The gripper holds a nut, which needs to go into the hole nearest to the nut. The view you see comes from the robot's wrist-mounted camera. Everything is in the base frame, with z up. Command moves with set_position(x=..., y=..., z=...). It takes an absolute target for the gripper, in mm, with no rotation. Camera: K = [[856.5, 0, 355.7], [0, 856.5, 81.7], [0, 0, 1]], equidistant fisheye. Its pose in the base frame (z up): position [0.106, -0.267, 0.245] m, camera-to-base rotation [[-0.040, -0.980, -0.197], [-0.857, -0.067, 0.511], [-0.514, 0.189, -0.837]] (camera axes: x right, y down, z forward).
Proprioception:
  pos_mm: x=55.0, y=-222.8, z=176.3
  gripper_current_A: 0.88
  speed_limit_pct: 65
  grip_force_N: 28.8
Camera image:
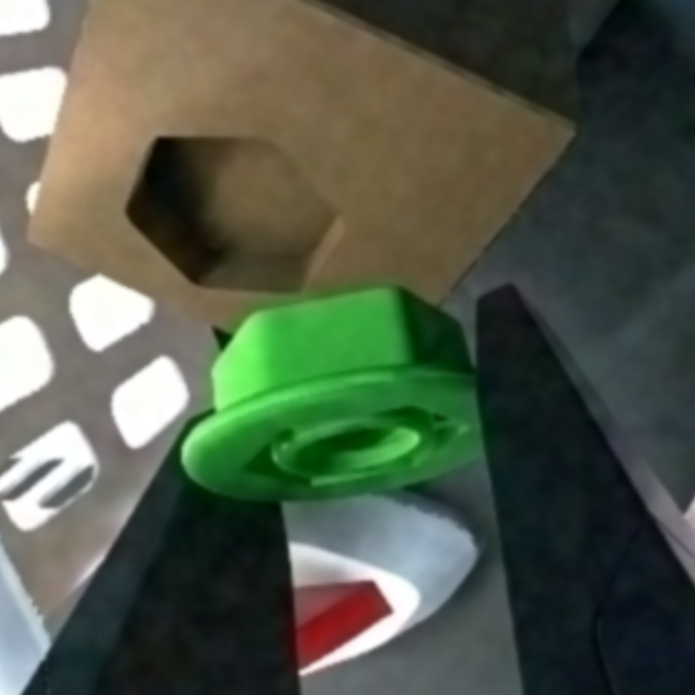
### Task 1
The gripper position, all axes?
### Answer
x=55.0, y=-222.8, z=176.3

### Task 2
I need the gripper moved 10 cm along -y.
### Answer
set_position(x=55.0, y=-322.8, z=176.3)
